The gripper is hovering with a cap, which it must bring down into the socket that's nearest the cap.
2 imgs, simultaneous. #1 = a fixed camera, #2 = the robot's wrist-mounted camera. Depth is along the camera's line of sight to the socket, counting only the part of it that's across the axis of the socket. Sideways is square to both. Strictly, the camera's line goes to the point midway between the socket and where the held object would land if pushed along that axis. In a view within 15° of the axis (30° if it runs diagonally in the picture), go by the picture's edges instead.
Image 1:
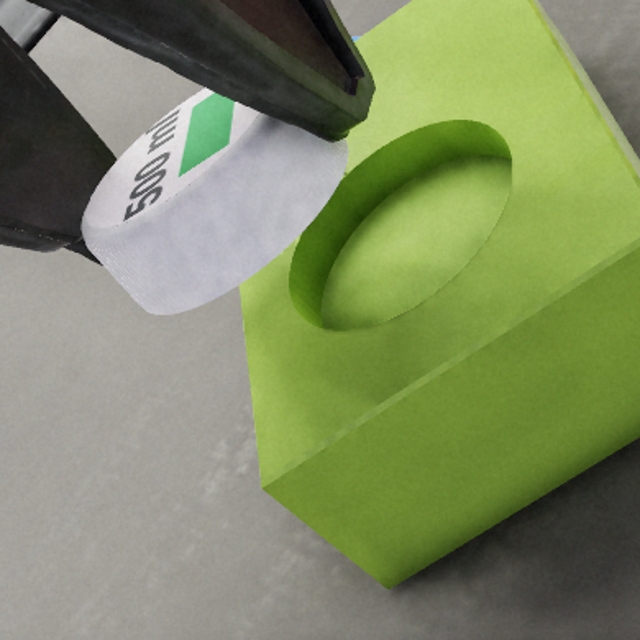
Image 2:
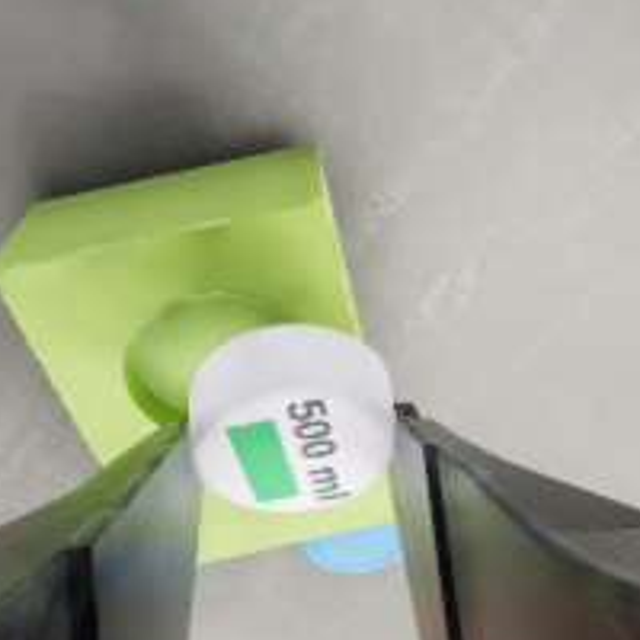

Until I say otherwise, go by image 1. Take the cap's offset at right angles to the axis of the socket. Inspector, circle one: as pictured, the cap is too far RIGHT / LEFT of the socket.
Left
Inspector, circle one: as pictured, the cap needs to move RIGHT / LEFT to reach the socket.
Right
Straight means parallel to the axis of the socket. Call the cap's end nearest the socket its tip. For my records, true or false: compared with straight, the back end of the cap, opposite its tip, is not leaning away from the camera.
False
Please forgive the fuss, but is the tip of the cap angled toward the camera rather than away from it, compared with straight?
Yes
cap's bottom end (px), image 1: [242, 218]
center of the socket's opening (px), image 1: [396, 220]
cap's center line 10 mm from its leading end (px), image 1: [190, 159]
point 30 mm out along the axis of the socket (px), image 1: [254, 62]
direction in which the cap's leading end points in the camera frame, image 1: [0.54, 0.70, 0.47]
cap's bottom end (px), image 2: [292, 397]
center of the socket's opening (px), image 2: [223, 373]
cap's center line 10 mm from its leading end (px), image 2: [294, 445]
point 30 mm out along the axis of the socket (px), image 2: [210, 496]
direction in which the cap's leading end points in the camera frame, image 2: [-0.13, -0.66, 0.74]
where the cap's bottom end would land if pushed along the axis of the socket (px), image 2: [290, 343]
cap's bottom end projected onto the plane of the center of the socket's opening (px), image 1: [316, 291]
